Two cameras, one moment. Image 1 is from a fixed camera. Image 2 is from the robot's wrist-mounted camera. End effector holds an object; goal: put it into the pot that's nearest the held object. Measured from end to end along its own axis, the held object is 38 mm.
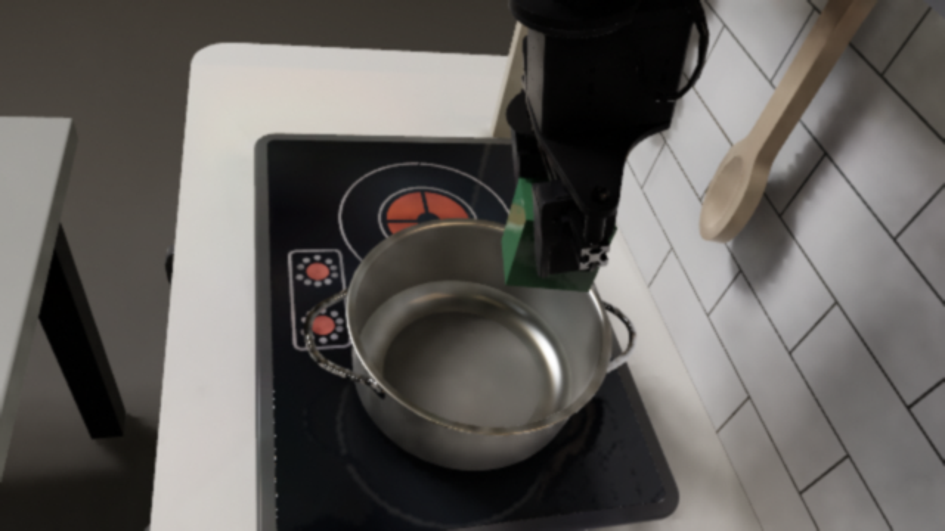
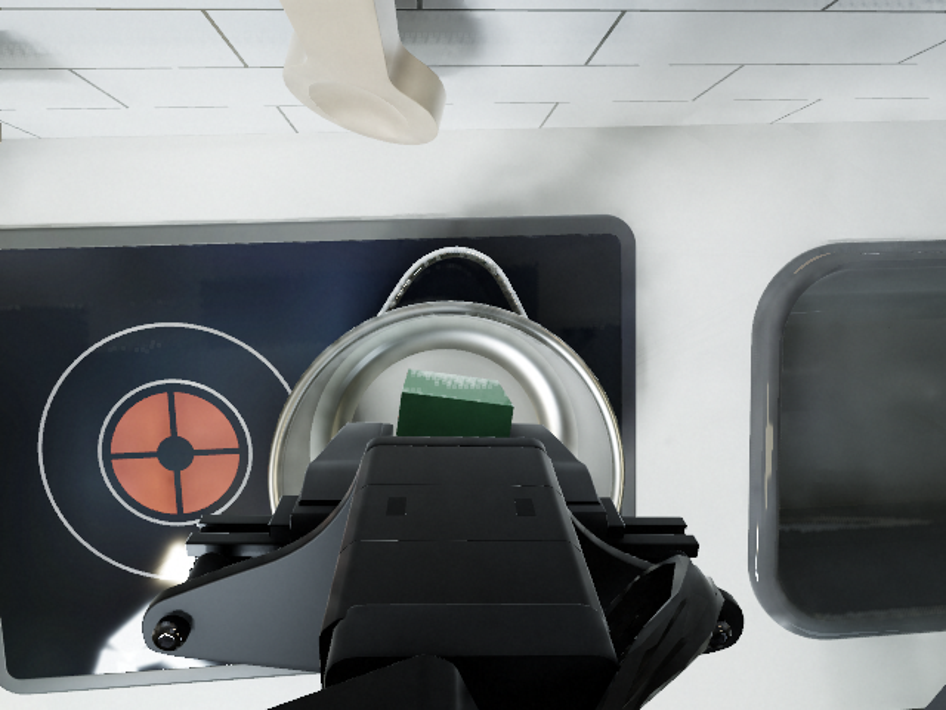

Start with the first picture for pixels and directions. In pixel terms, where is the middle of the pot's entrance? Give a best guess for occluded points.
[482, 312]
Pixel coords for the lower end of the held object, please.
[544, 266]
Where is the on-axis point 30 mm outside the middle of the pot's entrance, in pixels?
[496, 269]
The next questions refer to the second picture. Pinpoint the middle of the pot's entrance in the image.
[450, 480]
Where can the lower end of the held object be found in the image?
[445, 435]
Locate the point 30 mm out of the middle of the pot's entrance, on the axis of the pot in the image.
[454, 511]
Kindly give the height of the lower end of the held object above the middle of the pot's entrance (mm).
28.7 mm
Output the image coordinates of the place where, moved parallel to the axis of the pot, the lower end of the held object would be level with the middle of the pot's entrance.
[442, 415]
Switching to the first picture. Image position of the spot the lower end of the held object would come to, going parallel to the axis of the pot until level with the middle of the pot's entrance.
[528, 307]
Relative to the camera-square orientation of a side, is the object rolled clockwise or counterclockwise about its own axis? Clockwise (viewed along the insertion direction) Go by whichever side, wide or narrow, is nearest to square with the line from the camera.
counterclockwise
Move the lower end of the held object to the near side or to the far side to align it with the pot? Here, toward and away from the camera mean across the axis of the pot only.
near side
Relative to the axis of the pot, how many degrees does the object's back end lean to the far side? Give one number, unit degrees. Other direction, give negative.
0
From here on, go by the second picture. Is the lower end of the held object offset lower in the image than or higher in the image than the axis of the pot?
higher
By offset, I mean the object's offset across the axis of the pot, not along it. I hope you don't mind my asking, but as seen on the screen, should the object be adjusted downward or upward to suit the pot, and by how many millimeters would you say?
Downward, 22.5 mm
